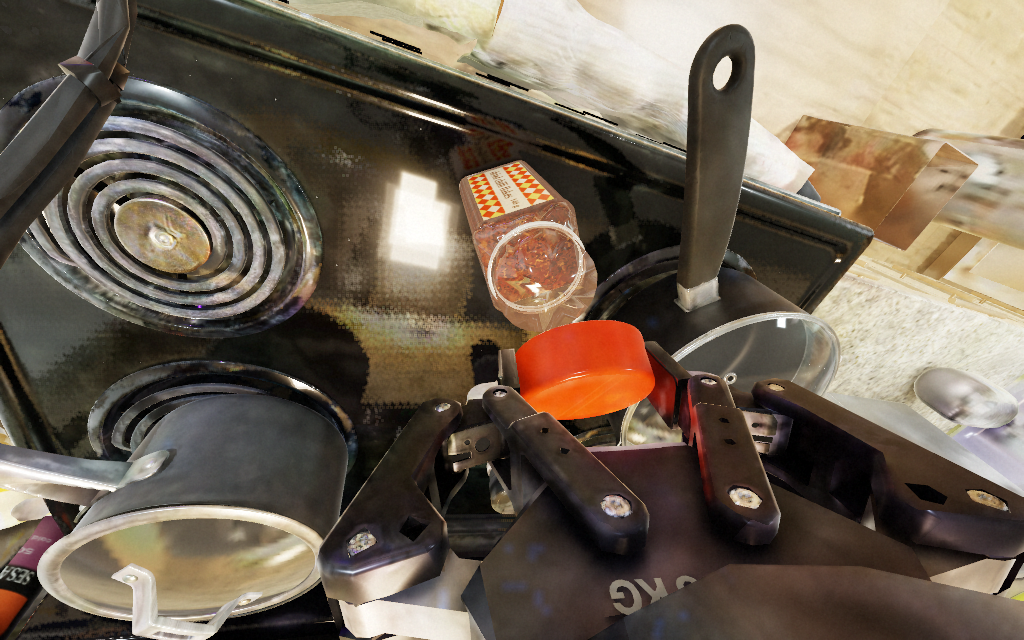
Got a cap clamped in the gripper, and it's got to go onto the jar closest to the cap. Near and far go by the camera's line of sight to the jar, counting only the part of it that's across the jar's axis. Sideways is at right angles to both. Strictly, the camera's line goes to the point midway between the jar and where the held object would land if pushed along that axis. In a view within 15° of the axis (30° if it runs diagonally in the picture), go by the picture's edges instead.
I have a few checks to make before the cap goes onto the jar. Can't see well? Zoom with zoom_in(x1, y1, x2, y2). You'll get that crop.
zoom_in(430, 150, 720, 440)
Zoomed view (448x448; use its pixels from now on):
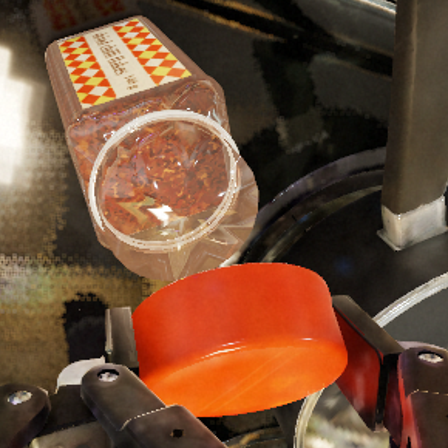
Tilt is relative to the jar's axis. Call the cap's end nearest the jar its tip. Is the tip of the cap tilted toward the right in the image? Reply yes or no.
yes
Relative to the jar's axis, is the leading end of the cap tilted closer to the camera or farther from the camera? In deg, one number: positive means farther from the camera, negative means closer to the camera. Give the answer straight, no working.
-20
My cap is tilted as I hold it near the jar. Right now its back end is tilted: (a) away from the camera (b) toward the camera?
a
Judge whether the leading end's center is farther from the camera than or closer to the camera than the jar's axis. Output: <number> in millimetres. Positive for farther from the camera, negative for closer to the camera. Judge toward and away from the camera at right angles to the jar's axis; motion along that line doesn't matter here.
14.9
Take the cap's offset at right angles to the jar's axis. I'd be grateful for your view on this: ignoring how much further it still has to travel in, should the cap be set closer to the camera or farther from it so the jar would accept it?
closer
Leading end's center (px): (227, 313)
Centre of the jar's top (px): (183, 216)
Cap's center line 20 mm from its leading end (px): (241, 380)
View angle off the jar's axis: 34°
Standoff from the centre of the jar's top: 32.4 mm
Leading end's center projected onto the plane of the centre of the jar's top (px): (194, 252)
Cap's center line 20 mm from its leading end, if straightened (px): (252, 362)
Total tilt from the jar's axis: 24°
